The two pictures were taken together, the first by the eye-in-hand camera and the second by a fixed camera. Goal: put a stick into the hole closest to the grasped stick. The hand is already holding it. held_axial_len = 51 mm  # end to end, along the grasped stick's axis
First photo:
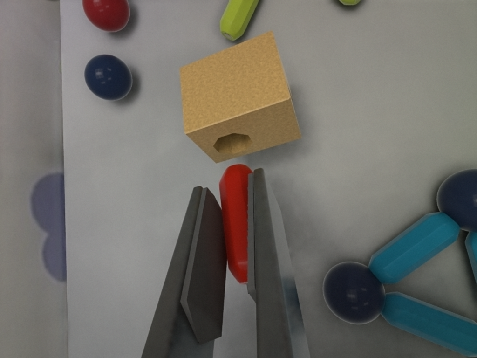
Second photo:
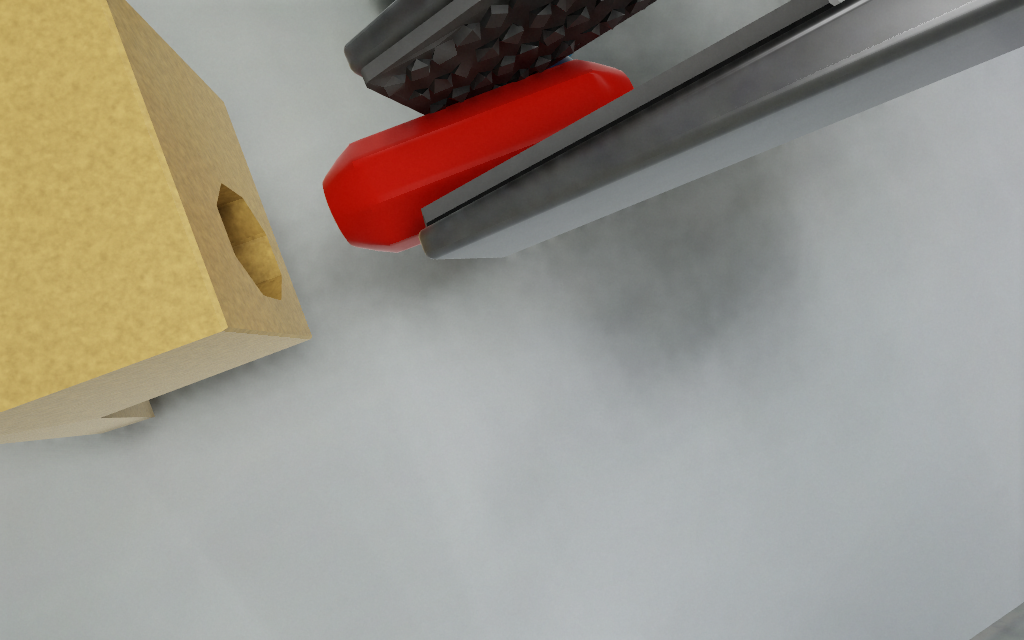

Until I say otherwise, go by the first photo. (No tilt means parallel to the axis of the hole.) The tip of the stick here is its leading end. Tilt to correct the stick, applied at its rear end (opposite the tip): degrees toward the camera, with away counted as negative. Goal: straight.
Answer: -3°
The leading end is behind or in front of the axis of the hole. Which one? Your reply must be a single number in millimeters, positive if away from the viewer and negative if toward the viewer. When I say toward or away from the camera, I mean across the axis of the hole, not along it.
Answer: -0.1
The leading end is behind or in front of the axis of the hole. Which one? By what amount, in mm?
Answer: in front, 0.1 mm
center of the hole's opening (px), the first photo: (233, 144)
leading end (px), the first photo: (236, 169)
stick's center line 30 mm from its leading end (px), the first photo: (246, 231)
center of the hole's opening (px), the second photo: (252, 244)
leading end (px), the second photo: (337, 214)
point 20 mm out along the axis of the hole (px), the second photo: (373, 201)
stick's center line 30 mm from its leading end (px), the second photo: (511, 148)
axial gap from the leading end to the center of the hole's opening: 14.0 mm
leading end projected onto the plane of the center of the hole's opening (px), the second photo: (252, 244)
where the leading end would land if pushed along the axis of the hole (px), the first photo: (232, 144)
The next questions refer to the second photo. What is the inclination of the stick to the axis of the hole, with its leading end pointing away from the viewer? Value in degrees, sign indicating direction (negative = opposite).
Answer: +3
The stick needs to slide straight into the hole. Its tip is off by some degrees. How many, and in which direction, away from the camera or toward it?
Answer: 3 degrees, away from the camera.
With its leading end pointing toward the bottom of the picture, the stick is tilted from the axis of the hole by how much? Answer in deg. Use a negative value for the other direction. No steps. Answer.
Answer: +2
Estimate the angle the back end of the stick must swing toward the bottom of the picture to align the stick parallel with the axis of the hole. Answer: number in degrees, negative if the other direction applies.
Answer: +2
